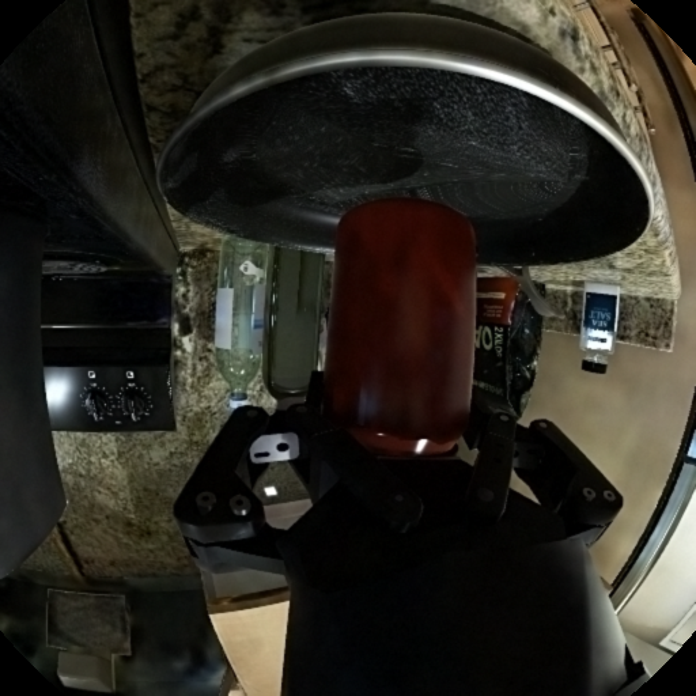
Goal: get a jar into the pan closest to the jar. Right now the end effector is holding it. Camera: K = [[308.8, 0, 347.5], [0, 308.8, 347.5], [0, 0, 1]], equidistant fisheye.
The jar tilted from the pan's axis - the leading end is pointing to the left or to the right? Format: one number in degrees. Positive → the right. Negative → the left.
-1

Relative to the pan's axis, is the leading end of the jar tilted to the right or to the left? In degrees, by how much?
Left, 1°

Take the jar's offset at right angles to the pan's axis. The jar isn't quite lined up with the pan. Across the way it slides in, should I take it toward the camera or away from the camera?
away

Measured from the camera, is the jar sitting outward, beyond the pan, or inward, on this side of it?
Inward

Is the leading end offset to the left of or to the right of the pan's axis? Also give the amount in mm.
Right, 1.3 mm

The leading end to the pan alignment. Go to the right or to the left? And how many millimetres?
Left, 1.3 mm

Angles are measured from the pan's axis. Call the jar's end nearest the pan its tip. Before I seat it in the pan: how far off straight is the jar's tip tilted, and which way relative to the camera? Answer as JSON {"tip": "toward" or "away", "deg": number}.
{"tip": "away", "deg": 11}

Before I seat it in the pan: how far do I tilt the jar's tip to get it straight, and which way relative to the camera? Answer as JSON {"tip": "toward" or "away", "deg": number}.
{"tip": "toward", "deg": 11}

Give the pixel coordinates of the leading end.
(406,228)

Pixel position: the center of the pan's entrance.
(403,226)

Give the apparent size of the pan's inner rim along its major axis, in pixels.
485 px

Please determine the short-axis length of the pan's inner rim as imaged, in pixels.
193 px

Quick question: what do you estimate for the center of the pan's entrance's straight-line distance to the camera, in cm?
19.1 cm

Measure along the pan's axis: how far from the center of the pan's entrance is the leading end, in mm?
6.8 mm

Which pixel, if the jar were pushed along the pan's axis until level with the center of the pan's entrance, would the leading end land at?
(406,216)

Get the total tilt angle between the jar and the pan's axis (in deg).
11°
